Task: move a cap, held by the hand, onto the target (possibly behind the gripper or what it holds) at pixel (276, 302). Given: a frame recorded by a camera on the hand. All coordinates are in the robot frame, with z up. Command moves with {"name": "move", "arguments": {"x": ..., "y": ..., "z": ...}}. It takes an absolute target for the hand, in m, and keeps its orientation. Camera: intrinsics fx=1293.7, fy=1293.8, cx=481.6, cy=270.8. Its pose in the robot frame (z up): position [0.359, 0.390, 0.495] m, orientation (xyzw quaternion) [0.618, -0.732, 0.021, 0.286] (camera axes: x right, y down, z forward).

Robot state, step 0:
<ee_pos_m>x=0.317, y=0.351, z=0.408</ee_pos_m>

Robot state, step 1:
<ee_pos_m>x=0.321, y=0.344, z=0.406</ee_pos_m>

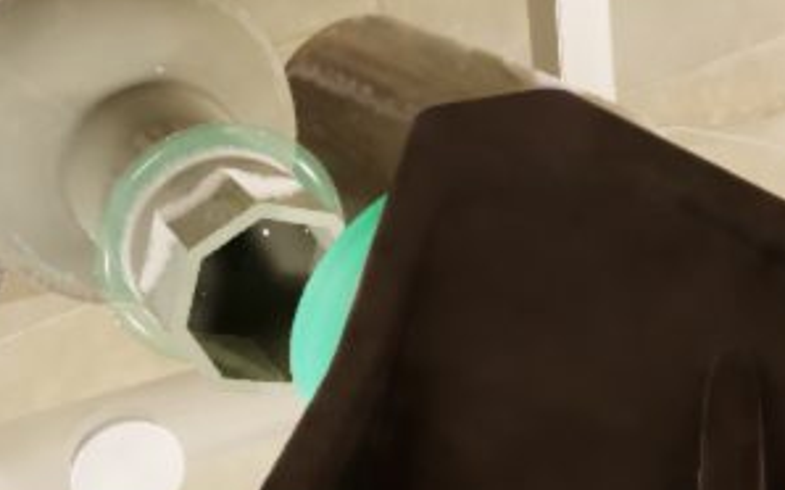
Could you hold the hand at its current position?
{"name": "move", "arguments": {"x": 0.321, "y": 0.344, "z": 0.406}}

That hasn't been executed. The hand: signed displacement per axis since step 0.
x=0.004, y=-0.007, z=-0.002
